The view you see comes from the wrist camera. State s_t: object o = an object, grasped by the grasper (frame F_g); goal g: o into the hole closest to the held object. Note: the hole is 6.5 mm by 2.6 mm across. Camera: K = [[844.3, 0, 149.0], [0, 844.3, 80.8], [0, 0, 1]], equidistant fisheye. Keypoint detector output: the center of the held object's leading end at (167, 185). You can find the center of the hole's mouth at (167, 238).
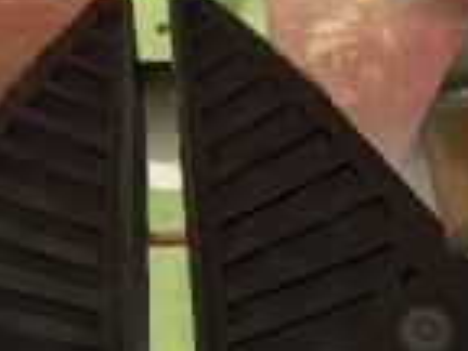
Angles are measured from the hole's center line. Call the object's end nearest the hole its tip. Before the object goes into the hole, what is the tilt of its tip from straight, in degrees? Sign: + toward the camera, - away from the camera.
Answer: +5.3°
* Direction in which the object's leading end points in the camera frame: [0.06, 0.55, 0.83]
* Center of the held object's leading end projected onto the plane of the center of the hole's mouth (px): (170, 209)
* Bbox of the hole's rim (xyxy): [148, 231, 185, 246]
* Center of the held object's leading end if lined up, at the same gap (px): (163, 216)
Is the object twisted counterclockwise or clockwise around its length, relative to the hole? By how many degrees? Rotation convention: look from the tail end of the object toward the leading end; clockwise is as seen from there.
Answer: 3.3° clockwise
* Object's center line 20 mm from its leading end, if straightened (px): (161, 135)
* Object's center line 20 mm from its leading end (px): (161, 124)
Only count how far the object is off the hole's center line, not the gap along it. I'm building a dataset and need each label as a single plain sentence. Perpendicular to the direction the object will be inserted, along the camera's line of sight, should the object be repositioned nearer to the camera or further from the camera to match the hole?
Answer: It should be repositioned nearer to the camera.
